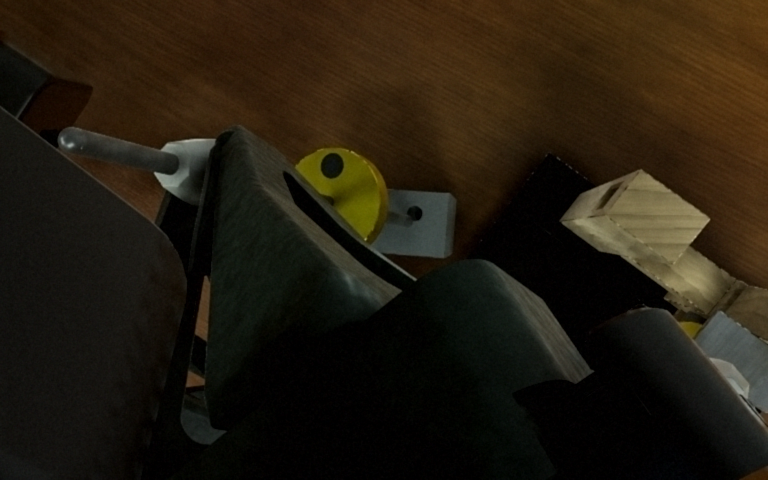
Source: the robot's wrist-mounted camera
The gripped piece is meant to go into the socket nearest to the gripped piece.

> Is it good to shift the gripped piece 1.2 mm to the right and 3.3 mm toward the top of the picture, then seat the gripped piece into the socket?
Not yet. Tilt the gripped piece's back end 13.3° to the right and 4.1° toward the bottom of the picture, pivoting on its leading end. Then make that move, and slide it straight in.
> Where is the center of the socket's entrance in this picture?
[414, 213]
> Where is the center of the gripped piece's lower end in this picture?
[410, 222]
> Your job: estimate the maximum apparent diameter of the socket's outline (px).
16 px
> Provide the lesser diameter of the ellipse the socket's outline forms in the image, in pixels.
15 px
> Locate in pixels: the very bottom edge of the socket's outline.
[414, 221]
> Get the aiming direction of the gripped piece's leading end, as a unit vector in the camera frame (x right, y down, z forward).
[0.38, 0.06, 0.92]
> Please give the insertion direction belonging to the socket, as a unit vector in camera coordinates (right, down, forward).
[0.16, -0.01, 0.99]
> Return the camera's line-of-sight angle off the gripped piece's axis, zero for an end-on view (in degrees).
20.7°
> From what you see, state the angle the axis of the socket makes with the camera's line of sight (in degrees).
6.6°
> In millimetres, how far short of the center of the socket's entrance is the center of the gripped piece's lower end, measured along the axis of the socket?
Hard to tell from nearly end-on: about 0 to 9 mm. A side view would help.
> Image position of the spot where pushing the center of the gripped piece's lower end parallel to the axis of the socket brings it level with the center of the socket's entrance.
[411, 222]
